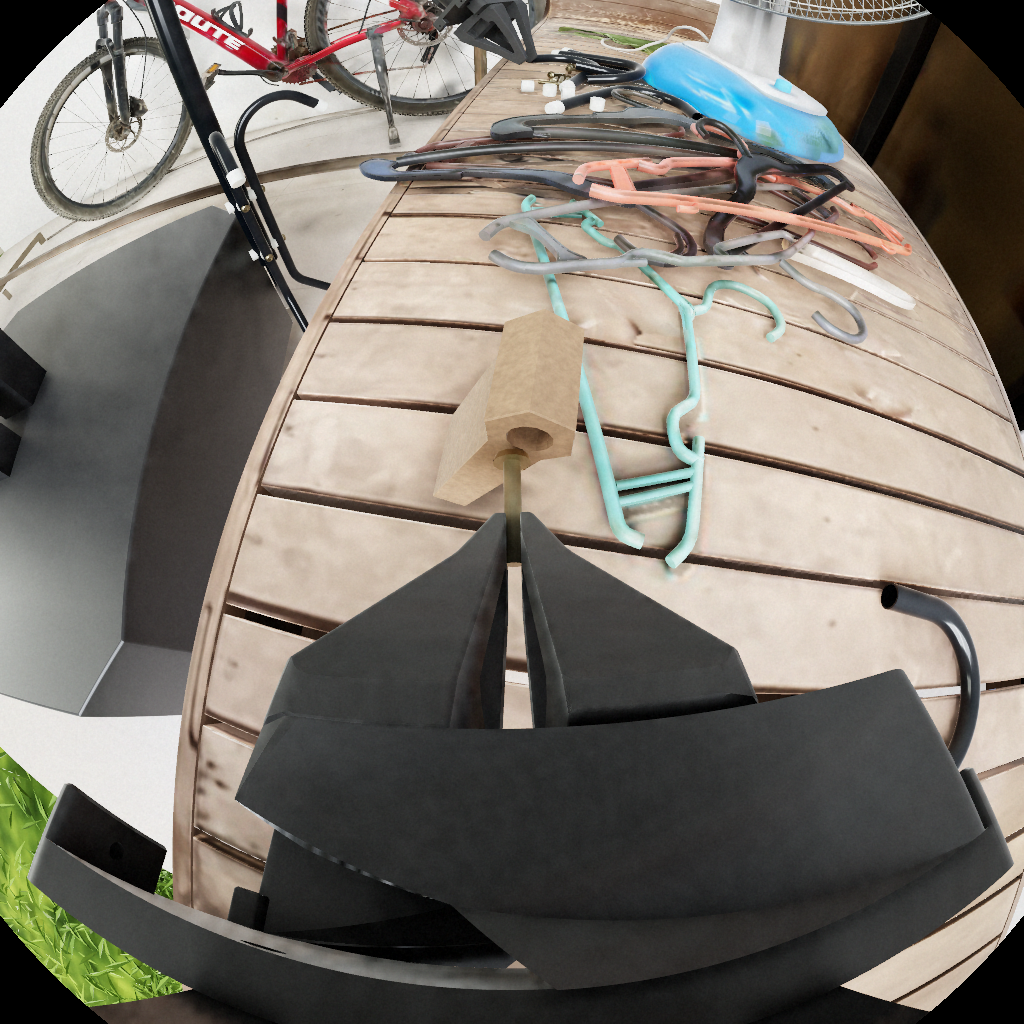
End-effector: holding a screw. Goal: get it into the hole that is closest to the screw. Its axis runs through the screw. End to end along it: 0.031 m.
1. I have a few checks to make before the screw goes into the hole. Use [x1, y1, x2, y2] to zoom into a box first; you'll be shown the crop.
[380, 330, 620, 570]
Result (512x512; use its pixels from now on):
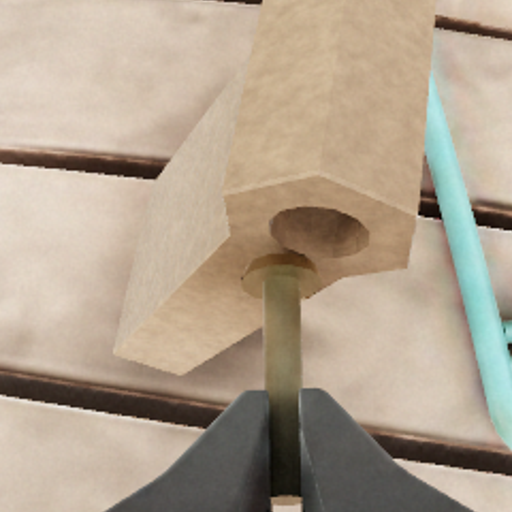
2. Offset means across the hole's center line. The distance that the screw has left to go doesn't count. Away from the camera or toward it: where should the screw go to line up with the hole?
Toward it
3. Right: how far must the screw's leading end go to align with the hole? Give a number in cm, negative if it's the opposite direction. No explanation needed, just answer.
0.41
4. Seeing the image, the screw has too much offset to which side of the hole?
The left
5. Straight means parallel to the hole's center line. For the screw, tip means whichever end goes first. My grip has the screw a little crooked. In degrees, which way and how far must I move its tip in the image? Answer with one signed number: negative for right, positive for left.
-9°
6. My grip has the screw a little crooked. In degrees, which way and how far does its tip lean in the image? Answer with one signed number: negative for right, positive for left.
9°
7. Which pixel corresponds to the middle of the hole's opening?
(319, 233)
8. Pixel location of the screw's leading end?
(281, 263)
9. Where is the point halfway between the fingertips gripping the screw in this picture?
(285, 434)
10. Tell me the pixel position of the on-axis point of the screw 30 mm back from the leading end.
(285, 492)
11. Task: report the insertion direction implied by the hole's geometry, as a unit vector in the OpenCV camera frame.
[0.14, -0.93, 0.34]
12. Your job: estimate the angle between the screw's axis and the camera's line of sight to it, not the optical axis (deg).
62°
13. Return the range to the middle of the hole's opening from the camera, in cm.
11.6 cm
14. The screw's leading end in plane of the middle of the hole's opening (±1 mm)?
yes
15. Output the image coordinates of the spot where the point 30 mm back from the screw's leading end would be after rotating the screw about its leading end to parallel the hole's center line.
(243, 490)
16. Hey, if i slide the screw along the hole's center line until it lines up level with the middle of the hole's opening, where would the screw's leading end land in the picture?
(281, 258)
